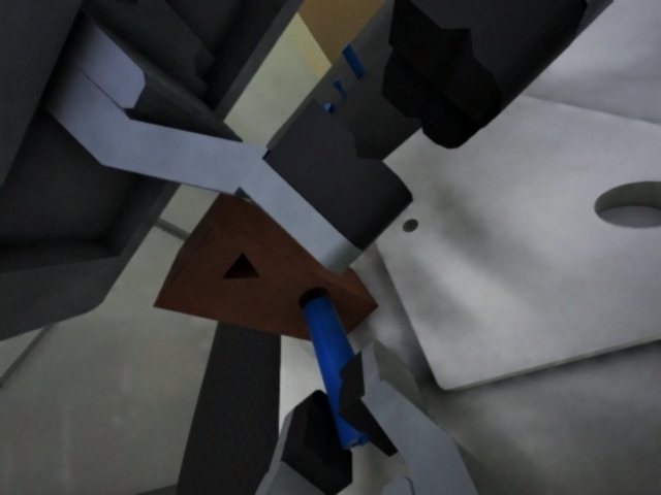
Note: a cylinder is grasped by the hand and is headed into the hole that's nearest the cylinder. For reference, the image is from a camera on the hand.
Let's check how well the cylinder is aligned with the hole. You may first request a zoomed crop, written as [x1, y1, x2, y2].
[200, 250, 350, 400]
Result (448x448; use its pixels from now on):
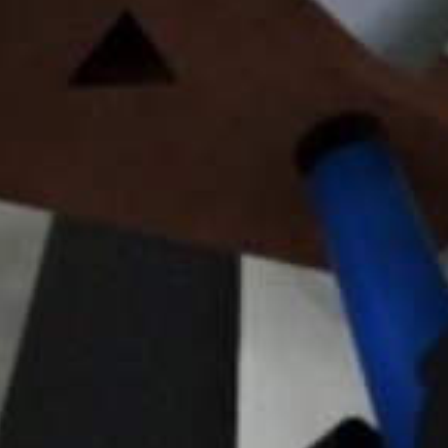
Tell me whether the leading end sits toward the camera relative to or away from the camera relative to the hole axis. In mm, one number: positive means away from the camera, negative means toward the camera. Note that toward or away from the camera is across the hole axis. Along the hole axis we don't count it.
3.9
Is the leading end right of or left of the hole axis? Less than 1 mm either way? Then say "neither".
neither
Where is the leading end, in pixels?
(352, 170)
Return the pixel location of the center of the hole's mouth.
(343, 148)
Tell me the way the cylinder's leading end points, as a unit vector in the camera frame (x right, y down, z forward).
[-0.33, -0.53, 0.78]
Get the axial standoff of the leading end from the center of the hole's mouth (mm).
1.8
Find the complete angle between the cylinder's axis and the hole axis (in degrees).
1
